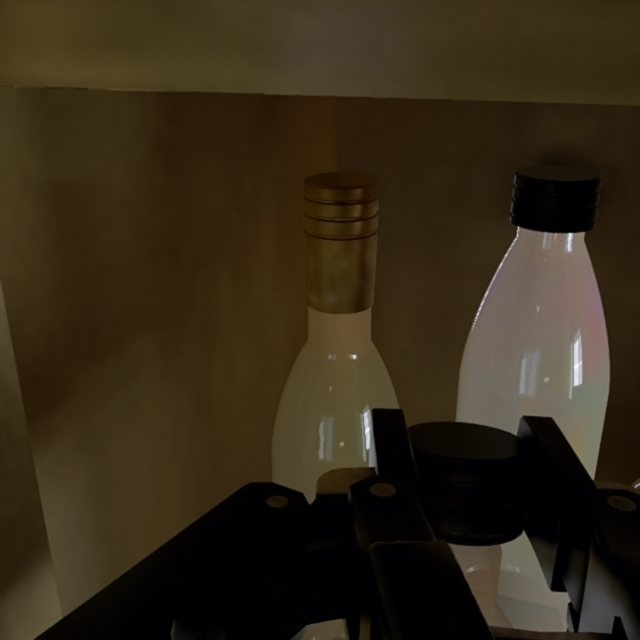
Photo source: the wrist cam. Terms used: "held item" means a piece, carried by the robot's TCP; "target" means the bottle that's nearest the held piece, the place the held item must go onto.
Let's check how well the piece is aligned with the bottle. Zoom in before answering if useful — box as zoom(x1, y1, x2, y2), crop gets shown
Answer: zoom(310, 350, 560, 600)
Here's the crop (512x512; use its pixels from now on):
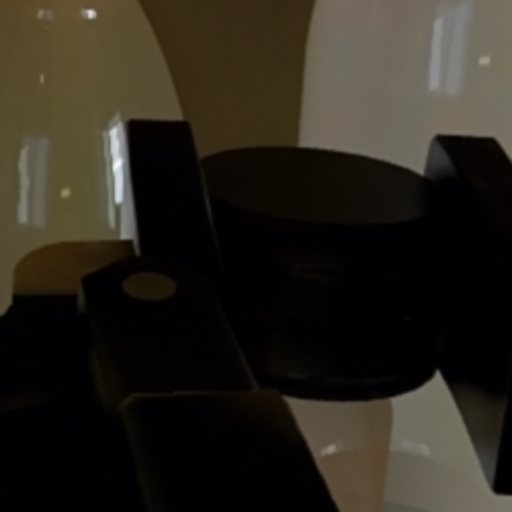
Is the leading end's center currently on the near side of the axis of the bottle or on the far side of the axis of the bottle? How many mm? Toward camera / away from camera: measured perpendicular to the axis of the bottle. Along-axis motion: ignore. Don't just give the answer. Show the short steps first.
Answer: Leading end at (303, 343), bottle at (279, 398)
Gap along the axis ≈ 5.7 mm
Pushed straight on, it lands at (299, 384)
Its miss has a component of 16.8 px to the far side
Scale that way ≈ 5.74 px/mm
Offset = 16.8 / 5.74 = 2.9 mm
=> far side, 2.9 mm
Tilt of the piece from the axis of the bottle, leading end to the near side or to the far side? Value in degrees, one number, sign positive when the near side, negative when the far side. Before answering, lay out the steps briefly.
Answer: Leading end at (303, 343)
10 mm back along its center line: (309, 258)
If it were straight, that would be at (309, 269)
The difference has a component of 12.7 px to the far side
At about 5.16 px/mm, that's 12.7 / 5.16 = 2.5 mm
Its tail end leans asin(2.5 / 10) = 14° that way, so its leading end points to the near side
=> 14
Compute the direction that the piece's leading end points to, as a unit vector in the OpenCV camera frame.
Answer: [-0.04, 0.99, 0.14]
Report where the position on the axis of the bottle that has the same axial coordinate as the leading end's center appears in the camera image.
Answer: (282, 357)
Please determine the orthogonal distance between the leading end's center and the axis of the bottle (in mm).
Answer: 3.6 mm
